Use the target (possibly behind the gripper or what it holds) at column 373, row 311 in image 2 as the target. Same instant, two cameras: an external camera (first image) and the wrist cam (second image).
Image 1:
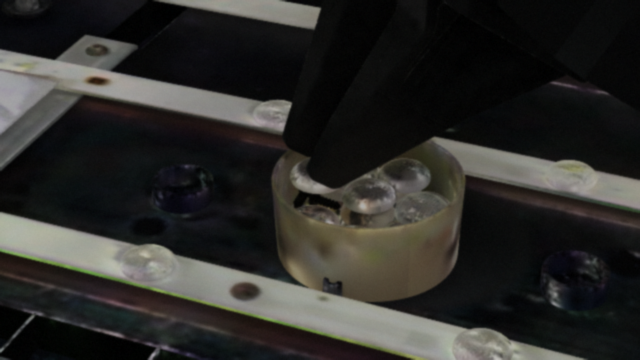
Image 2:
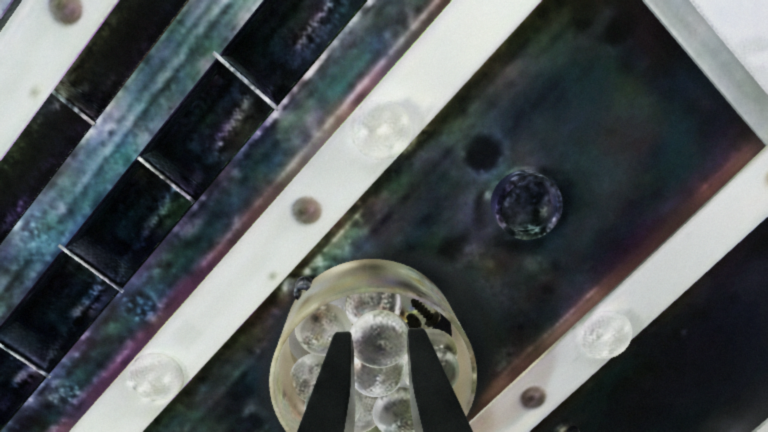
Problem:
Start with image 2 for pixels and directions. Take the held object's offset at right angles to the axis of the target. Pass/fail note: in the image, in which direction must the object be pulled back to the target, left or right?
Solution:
Left
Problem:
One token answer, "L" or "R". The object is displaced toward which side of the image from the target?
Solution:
R
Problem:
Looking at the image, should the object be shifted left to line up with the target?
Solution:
Yes
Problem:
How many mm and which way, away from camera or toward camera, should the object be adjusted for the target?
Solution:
1.9 mm toward the camera.
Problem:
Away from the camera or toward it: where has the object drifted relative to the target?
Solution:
Away from it
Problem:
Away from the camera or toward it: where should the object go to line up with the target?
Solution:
Toward it
